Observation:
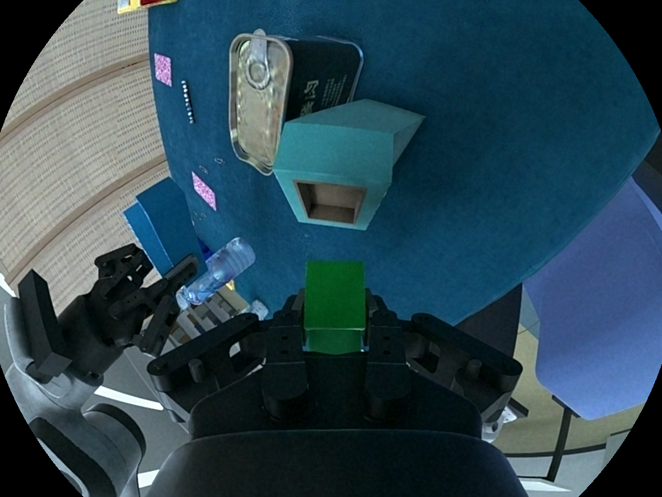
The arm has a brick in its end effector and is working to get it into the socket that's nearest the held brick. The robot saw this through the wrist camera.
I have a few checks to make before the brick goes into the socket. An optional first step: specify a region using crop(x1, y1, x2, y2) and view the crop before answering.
crop(250, 110, 490, 350)
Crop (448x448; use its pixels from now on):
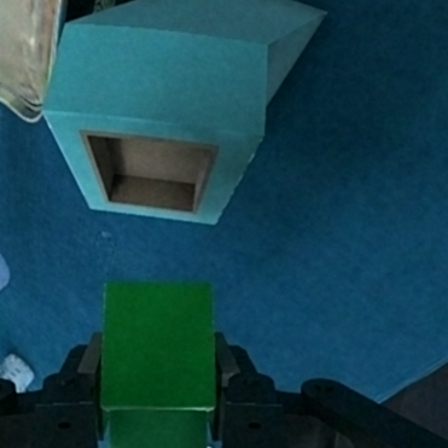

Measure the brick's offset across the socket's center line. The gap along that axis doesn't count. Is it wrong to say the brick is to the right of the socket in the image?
No

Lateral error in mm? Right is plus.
8.8 mm

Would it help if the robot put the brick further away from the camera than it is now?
No

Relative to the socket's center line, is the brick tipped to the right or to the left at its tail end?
Right

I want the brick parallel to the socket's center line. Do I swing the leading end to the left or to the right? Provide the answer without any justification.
Right

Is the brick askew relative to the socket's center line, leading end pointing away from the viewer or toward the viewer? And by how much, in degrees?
Away, 14 deg

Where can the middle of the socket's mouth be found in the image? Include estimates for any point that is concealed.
[149, 180]

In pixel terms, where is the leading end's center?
[158, 311]

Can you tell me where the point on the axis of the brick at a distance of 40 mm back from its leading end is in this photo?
[157, 427]

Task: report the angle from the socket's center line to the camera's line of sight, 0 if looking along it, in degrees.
71 deg

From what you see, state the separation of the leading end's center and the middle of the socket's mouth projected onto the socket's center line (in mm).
42.7 mm

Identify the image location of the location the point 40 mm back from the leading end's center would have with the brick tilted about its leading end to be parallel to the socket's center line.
[142, 423]

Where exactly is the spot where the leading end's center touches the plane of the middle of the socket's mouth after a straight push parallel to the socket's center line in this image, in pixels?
[173, 194]

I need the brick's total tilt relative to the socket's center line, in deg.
15 deg
